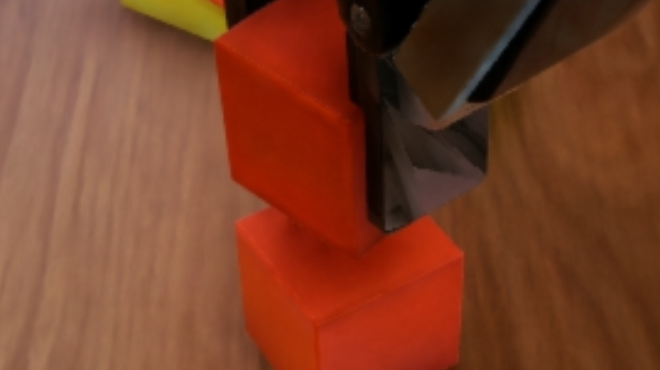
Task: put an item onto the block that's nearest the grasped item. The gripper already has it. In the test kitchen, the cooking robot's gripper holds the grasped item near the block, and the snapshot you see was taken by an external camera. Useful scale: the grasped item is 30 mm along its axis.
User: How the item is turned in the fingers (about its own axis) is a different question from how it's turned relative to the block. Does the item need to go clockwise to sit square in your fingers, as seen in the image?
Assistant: Yes

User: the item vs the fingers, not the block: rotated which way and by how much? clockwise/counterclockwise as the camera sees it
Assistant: counterclockwise, 8.9°

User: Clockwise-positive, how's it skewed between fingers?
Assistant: -8.9°

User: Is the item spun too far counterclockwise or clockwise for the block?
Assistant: Counterclockwise

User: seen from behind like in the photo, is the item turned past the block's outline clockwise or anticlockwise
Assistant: anticlockwise

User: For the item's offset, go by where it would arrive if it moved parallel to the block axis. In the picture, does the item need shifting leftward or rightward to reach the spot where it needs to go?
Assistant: It needs shifting leftward.

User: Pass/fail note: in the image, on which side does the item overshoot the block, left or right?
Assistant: Right

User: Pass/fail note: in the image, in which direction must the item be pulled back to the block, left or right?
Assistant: Left

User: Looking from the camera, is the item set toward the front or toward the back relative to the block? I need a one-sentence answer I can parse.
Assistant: It is set toward the back.

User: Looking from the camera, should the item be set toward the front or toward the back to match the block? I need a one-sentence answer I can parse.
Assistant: It should be set toward the front.
